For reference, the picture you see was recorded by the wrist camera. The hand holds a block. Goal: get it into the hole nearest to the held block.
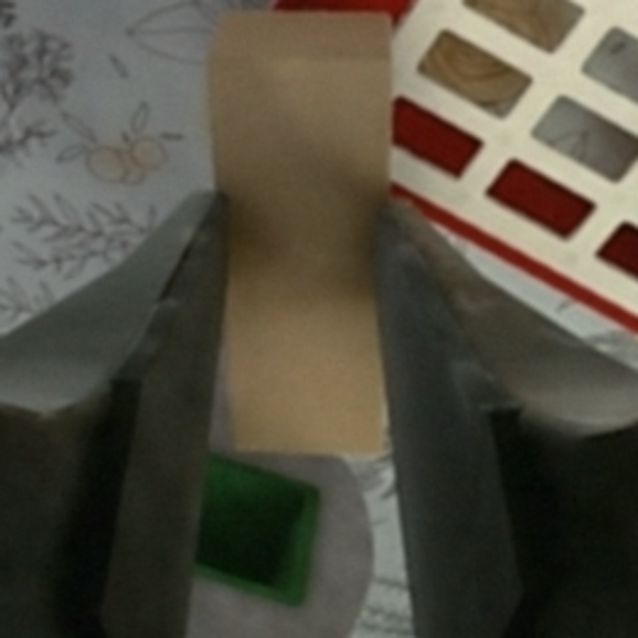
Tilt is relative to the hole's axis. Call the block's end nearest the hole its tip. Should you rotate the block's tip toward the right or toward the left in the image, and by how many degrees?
Toward the left, 14.6°
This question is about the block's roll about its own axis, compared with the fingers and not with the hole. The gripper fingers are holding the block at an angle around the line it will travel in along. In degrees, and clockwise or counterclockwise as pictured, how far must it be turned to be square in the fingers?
3.6 degrees, counterclockwise
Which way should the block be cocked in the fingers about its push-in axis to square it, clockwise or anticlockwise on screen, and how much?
anticlockwise, 3.6°
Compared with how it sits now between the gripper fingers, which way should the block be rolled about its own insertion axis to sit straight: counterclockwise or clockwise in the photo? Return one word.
counterclockwise
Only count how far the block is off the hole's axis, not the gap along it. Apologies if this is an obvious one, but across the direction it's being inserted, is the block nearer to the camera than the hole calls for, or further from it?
further
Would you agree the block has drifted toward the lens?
No
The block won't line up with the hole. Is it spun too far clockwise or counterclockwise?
It's spun 5.0° too far counterclockwise.
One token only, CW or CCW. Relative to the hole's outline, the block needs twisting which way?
CW
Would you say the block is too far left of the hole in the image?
No
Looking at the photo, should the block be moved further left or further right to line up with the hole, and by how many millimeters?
Further left, 11 mm
